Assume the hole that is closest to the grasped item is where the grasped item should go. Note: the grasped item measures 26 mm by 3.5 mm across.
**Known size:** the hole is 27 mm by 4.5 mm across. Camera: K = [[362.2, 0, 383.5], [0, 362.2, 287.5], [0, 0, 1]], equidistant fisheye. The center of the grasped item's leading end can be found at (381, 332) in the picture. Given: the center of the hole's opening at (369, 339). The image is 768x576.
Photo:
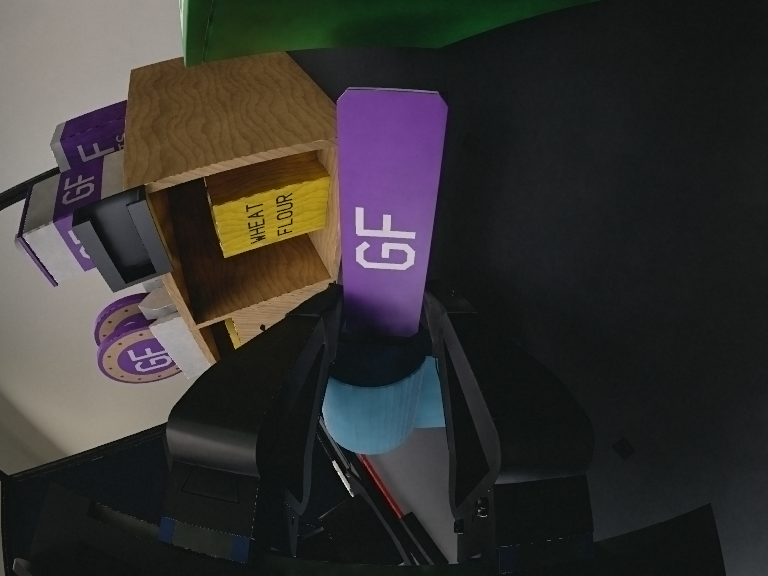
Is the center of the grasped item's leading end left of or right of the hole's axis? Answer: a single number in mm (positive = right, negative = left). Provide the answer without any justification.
5

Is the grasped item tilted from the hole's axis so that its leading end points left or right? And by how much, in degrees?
left, 1 degree

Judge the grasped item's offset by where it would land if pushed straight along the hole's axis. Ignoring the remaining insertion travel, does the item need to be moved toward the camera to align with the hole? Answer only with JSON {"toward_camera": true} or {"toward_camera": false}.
{"toward_camera": true}

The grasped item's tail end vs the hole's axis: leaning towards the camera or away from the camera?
towards

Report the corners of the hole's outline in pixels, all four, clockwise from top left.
(333, 332), (406, 336), (406, 345), (331, 341)

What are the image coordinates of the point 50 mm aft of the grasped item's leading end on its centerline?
(387, 212)

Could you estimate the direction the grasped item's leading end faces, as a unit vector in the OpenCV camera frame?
[-0.04, 0.74, 0.67]

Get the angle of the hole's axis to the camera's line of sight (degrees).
42 degrees

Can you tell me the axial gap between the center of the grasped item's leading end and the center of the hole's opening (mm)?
1 mm

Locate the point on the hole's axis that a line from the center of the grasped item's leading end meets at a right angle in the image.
(369, 337)

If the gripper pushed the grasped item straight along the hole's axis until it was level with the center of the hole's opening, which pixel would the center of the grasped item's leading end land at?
(381, 334)
